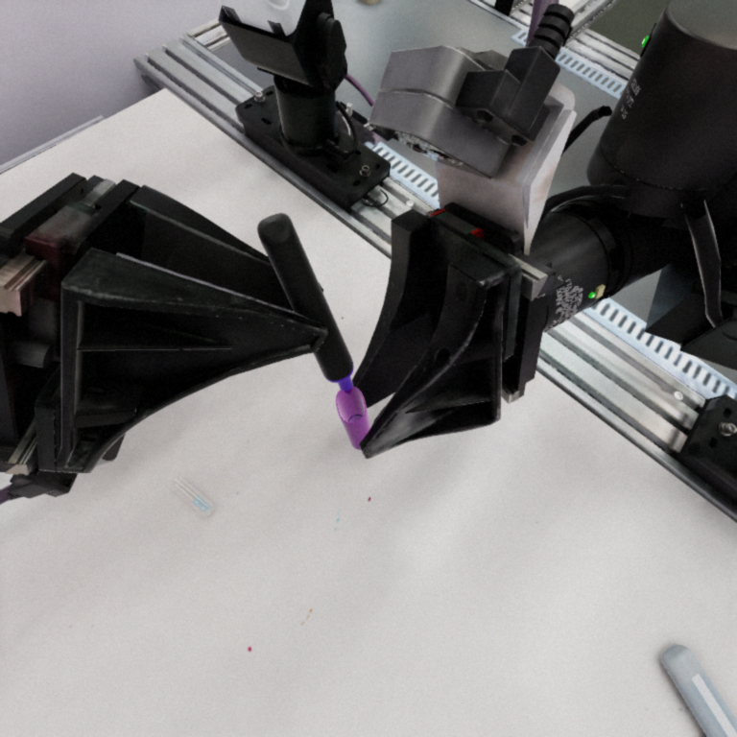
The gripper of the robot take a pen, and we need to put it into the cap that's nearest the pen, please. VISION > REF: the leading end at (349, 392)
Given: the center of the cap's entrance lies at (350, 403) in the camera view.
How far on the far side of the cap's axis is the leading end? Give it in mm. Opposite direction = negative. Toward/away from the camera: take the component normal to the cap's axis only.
7.8
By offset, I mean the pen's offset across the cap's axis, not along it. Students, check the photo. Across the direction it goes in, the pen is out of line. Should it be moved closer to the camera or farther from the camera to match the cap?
Closer
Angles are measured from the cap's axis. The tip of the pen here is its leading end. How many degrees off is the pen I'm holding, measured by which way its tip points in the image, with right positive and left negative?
4°
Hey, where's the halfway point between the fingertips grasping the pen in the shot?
(310, 331)
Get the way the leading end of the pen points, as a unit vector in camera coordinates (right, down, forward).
[0.23, 0.65, 0.72]
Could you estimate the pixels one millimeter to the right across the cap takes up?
1.8
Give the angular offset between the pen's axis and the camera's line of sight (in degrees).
41
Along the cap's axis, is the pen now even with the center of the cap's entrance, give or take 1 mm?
Yes
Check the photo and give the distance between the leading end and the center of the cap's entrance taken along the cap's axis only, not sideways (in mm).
0.3
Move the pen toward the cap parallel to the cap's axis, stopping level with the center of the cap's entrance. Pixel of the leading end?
(349, 392)
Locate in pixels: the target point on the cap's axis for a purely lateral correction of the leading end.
(350, 403)
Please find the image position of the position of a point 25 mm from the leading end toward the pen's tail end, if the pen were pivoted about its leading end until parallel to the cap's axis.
(340, 363)
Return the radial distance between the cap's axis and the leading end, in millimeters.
7.9
